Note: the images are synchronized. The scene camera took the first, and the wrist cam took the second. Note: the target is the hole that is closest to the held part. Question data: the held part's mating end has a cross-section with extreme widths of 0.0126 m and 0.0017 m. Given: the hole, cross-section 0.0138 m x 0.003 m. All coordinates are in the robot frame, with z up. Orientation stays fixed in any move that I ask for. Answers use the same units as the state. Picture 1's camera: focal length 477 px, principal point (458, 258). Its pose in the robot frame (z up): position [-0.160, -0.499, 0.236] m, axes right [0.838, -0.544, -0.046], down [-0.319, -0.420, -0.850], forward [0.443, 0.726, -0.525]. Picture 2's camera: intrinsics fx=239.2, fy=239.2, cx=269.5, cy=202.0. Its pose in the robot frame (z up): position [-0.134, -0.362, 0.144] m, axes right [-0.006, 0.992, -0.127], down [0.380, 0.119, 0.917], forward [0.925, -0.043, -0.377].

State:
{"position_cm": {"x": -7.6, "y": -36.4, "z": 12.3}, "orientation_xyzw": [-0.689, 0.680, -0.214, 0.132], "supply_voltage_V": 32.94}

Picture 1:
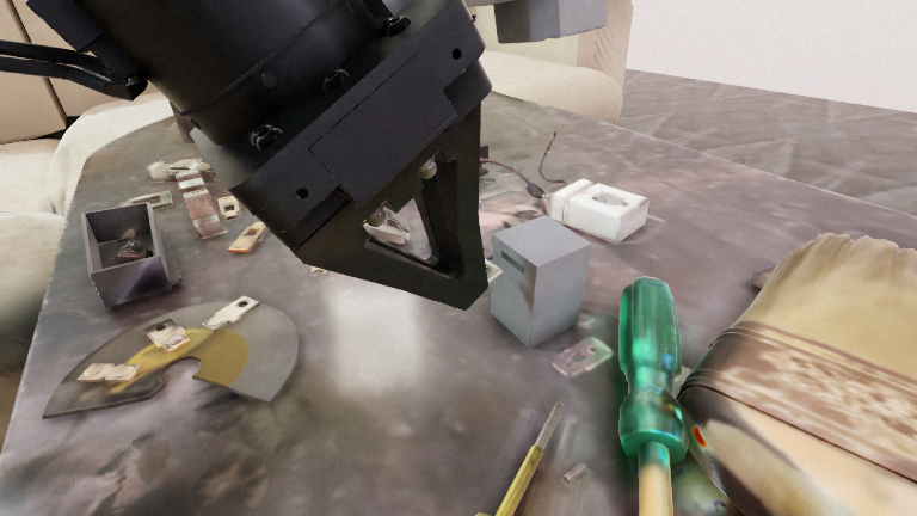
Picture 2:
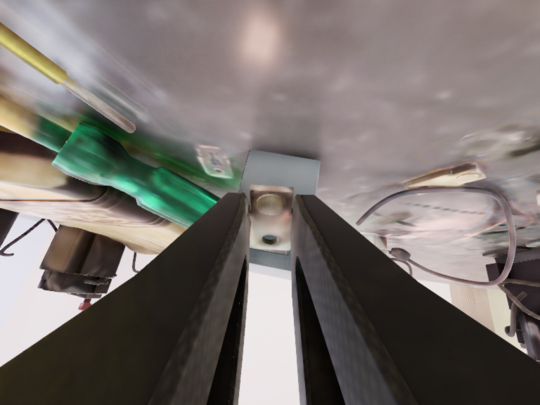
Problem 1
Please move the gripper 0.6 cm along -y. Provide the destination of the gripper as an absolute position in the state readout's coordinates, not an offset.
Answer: {"x": -7.6, "y": -37.0, "z": 12.3}
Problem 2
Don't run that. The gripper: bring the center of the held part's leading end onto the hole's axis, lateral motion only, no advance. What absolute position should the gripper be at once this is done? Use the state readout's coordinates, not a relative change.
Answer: {"x": -7.6, "y": -36.5, "z": 12.1}
